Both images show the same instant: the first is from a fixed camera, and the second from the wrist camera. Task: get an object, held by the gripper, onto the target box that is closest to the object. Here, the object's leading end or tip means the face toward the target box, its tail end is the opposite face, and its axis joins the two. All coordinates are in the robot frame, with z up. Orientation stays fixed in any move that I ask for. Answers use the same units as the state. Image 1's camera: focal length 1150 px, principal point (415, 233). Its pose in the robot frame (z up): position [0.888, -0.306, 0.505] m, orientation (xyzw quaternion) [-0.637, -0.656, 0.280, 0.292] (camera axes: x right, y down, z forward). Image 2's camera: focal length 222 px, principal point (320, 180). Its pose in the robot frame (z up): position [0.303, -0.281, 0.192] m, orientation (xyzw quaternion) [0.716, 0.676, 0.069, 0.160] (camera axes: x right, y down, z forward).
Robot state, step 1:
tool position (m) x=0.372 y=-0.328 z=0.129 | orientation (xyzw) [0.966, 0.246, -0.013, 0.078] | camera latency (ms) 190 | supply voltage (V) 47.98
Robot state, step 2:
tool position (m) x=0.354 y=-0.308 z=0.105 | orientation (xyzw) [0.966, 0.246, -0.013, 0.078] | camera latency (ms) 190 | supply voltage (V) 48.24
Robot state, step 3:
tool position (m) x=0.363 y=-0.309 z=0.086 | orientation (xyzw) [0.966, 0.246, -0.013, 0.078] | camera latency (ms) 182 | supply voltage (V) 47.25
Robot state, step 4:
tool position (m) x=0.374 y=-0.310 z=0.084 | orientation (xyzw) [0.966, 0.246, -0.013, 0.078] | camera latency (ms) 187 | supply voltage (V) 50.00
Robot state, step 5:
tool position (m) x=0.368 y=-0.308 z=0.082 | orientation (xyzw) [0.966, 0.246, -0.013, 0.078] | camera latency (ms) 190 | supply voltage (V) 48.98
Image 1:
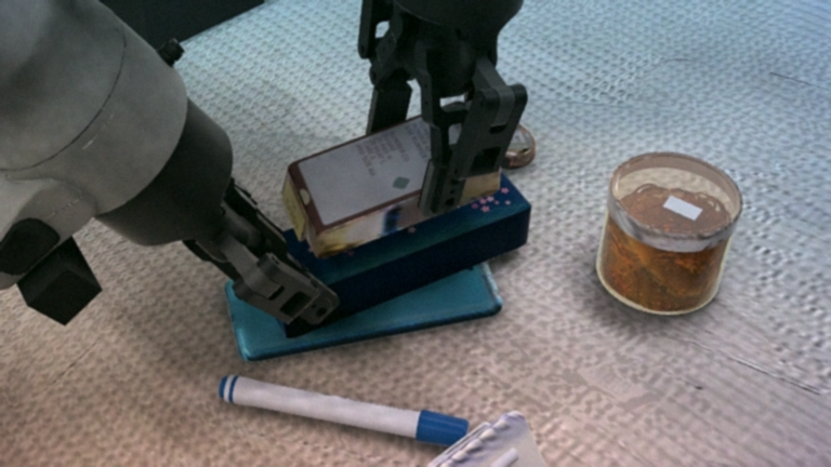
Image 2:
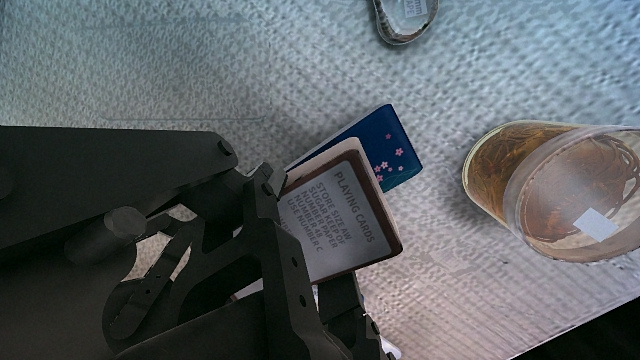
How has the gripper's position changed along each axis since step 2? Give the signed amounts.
x=0.014 y=0.000 z=-0.023
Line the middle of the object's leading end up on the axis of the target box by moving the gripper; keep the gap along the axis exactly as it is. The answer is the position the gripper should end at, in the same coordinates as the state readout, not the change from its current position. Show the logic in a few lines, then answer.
Now at x=0.368 y=-0.308 z=0.082
Move by x=-0.002 y=0.001 z=0.000
x: 0.368 - 0.002 = 0.366
y: -0.308 + 0.001 = -0.307
z: 0.082 + 0.000 = 0.082
Final answer: x=0.366 y=-0.307 z=0.082
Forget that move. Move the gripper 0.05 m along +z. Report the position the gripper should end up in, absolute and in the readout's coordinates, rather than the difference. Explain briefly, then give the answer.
Now at x=0.368 y=-0.308 z=0.082
Move by x=0.000 y=0.000 z=0.050
x: 0.368 + 0.000 = 0.368
y: -0.308 + 0.000 = -0.308
z: 0.082 + 0.050 = 0.132
Final answer: x=0.368 y=-0.308 z=0.132
